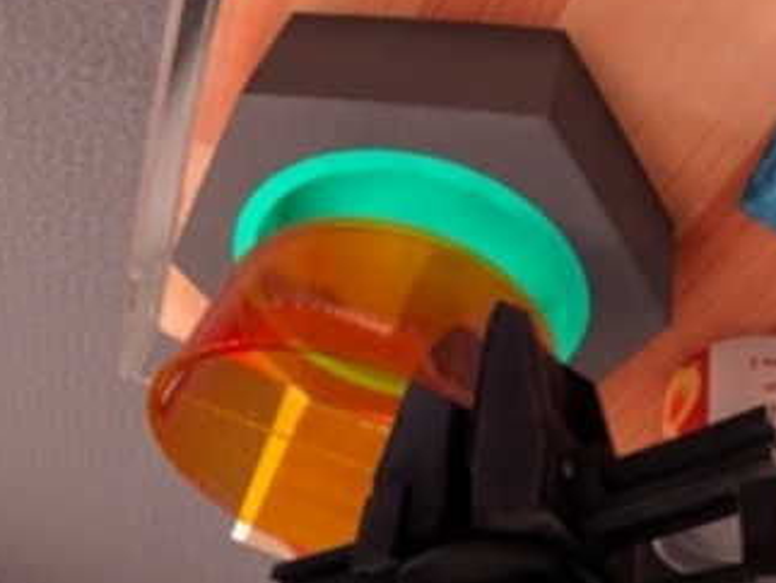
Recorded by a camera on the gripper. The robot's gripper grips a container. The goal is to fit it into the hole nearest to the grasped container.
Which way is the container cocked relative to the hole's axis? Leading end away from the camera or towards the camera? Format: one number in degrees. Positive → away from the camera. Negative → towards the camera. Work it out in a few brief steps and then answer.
If it were straight, the container would be seen about 53° from end-on
It's seen about 52° from end-on
Its back end leans 53 - 52 = 1° towards the camera, so its leading end points away from the camera
So: +1
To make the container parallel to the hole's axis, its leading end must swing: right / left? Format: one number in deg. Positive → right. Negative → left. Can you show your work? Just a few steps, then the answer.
Leading end at (391, 336)
30 mm back along its center line: (356, 443)
If it were straight, that would be at (357, 444)
The difference has a component of 1.9 px left
At about 4.77 px/mm, that's 1.9 / 4.77 = 0.4 mm
Its back end leans asin(0.4 / 30) = 1° that way, so its leading end points right
So: -1
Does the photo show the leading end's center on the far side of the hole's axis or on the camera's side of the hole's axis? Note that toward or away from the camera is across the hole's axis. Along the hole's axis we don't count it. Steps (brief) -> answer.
Leading end at (391, 336), hole at (405, 293)
Gap along the axis ≈ 23.8 mm
Pushed straight in, it lands at (414, 262)
Its miss has a component of 31.8 px towards the camera
Scale that way ≈ 2.61 px/mm
Offset = 31.8 / 2.61 = 12.2 mm
So: Camera's side
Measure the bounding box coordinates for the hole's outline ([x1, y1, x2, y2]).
[253, 169, 567, 390]
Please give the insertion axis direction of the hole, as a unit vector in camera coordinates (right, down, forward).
[0.20, -0.72, 0.67]
